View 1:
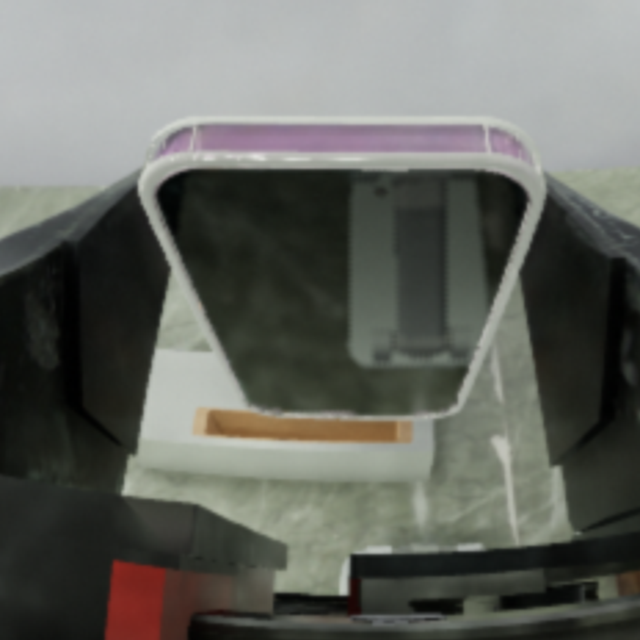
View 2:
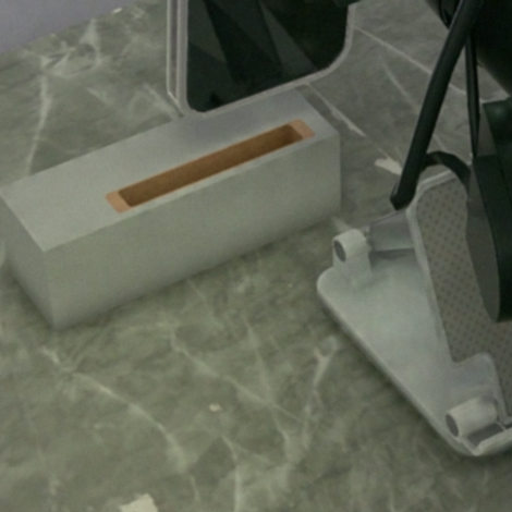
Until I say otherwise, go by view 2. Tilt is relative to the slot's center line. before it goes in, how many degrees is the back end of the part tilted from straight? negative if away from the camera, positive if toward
+4°
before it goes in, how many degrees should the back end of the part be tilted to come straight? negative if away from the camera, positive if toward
-4°
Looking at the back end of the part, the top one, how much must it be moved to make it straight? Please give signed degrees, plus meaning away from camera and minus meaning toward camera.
+4°
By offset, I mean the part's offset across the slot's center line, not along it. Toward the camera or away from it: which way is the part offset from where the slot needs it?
Away
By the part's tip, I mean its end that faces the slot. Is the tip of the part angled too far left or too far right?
Too far left
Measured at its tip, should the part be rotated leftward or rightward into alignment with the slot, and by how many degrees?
Rightward, 4°
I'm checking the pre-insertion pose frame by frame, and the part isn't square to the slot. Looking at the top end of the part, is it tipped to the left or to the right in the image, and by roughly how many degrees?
To the right, about 4°
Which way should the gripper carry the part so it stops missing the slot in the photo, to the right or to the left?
It should carry it to the left.
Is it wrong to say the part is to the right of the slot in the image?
No
